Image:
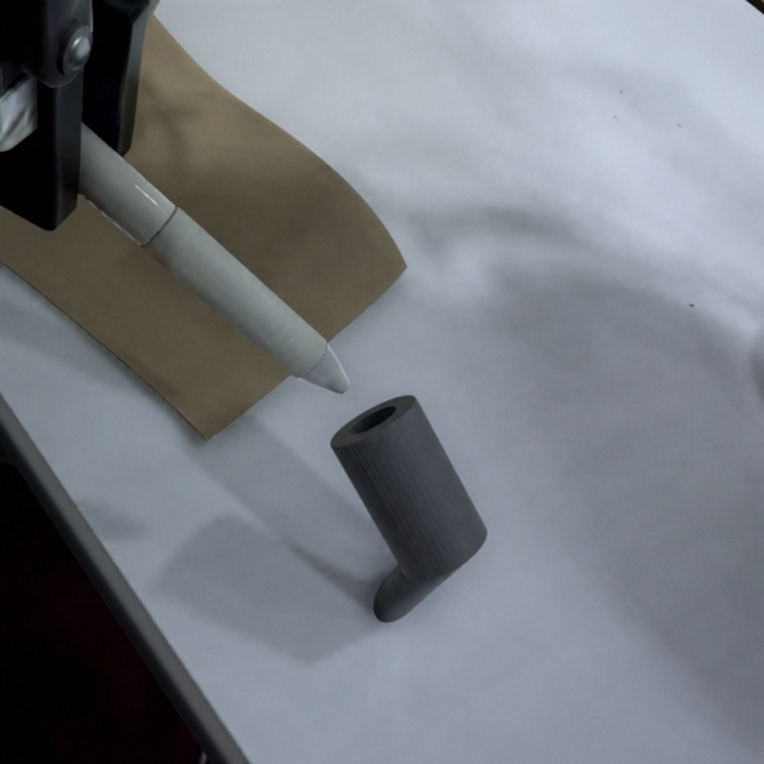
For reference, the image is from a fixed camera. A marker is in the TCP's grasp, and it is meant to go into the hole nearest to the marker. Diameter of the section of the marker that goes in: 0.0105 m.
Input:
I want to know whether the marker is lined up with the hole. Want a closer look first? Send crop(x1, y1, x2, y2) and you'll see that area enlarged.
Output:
crop(180, 200, 490, 510)
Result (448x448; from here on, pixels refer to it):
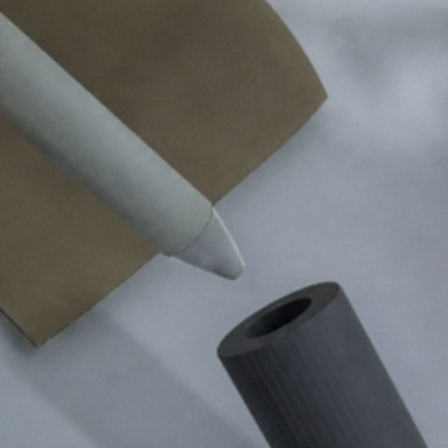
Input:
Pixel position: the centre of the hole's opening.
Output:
(277, 317)
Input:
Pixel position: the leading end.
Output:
(237, 272)
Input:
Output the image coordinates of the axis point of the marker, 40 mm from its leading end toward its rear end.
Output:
(38, 99)
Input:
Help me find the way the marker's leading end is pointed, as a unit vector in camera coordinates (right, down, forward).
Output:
[0.66, 0.60, 0.46]
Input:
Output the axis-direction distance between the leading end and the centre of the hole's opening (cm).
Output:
0.97 cm
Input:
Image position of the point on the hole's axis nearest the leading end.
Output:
(248, 265)
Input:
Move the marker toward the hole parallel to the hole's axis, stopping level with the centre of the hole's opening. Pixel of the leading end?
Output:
(267, 325)
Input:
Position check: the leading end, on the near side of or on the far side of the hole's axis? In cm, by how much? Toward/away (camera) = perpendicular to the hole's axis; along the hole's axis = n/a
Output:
near side, 0.12 cm
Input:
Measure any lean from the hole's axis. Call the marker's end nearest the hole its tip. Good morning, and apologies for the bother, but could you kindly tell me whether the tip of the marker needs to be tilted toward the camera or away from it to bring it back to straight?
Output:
Toward
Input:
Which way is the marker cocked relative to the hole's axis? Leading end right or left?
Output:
right
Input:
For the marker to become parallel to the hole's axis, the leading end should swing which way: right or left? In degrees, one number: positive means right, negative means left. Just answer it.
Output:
-18
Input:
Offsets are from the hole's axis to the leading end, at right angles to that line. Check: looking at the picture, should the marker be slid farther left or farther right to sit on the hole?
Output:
Farther right
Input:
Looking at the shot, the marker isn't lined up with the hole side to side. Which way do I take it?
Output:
Right
